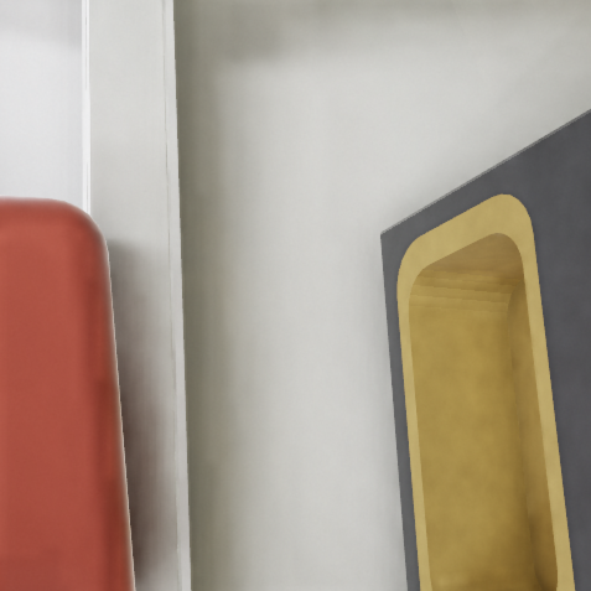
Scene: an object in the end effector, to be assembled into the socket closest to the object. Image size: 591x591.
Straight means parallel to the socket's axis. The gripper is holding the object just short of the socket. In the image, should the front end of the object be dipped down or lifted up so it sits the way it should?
down

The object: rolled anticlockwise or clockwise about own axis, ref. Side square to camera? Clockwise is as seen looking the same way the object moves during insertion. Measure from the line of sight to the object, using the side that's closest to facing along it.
anticlockwise

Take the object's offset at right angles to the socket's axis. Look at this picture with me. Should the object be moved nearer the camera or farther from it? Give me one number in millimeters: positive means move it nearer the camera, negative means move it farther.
+5.3 mm

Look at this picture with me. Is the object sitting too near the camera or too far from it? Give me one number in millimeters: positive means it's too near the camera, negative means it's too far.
-5.3 mm

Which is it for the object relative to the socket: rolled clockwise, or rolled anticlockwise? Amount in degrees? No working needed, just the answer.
0 deg

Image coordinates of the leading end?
(98, 438)

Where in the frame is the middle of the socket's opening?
(474, 427)

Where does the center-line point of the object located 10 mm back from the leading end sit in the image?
(24, 445)

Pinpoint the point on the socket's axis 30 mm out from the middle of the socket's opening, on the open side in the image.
(324, 429)

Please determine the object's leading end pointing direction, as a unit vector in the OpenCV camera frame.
[0.79, 0.01, 0.61]

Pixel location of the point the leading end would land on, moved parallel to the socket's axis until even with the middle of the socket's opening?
(457, 433)
